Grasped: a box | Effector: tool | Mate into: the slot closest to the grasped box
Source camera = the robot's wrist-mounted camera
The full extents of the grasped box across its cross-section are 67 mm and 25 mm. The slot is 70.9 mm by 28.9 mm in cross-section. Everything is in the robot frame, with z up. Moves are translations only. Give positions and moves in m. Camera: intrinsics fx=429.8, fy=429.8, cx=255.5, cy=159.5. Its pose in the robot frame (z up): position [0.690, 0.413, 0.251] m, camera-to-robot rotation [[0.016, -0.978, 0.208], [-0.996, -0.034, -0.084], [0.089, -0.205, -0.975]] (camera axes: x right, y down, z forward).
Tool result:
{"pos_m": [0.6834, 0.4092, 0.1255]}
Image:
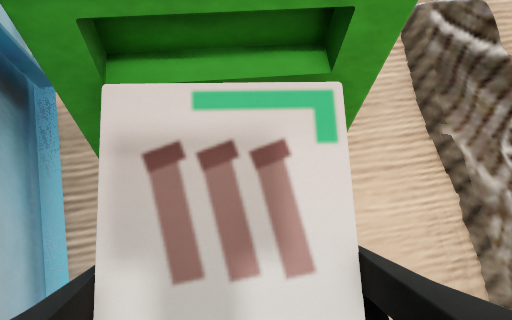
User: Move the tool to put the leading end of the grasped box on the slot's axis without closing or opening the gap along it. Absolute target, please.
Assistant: [0.6865, 0.4099, 0.1394]
